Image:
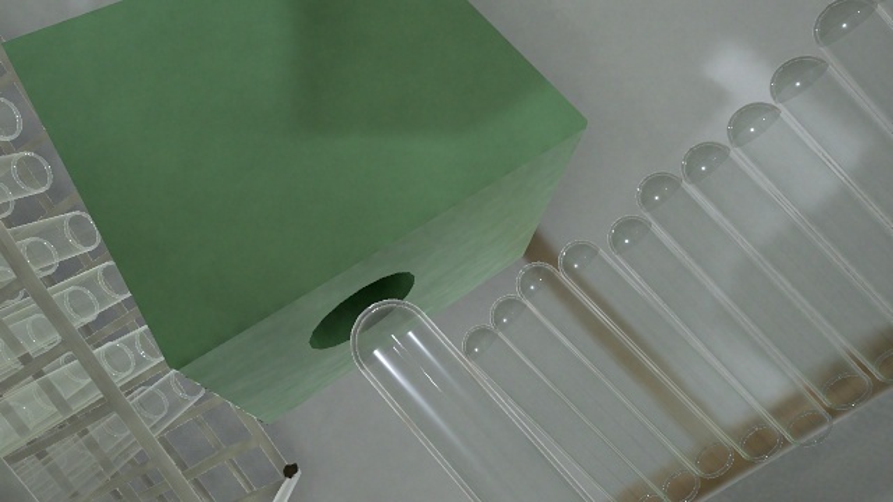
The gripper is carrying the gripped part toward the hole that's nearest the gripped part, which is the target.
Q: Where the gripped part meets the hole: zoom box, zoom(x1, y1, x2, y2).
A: zoom(140, 92, 550, 502)
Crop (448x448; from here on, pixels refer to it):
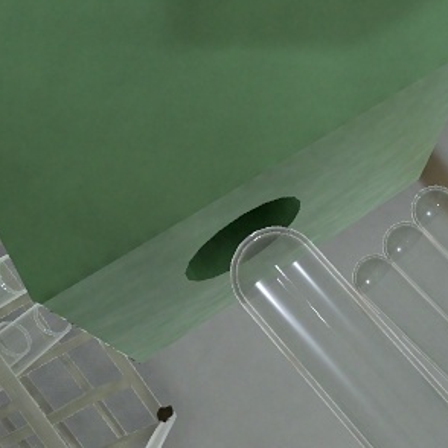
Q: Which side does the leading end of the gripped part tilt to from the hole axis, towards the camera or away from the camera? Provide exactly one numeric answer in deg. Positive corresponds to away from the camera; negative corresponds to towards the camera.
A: -6.6
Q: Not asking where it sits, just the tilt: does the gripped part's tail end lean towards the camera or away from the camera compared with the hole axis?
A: Away
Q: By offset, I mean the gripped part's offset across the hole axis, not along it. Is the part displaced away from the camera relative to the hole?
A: No
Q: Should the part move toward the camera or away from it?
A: away
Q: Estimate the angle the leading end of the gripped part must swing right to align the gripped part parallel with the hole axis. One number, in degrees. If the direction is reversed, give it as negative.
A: 6.6
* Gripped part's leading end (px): (246,238)
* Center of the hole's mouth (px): (245,239)
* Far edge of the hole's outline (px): (256,255)
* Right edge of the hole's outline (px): (300,201)
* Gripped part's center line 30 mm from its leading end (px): (414,428)
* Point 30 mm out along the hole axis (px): (387,446)
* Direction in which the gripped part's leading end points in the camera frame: [-0.68, -0.72, 0.18]
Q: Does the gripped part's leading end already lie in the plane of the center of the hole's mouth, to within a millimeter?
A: Yes
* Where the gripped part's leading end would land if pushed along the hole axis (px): (243,233)
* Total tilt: 9.3 deg
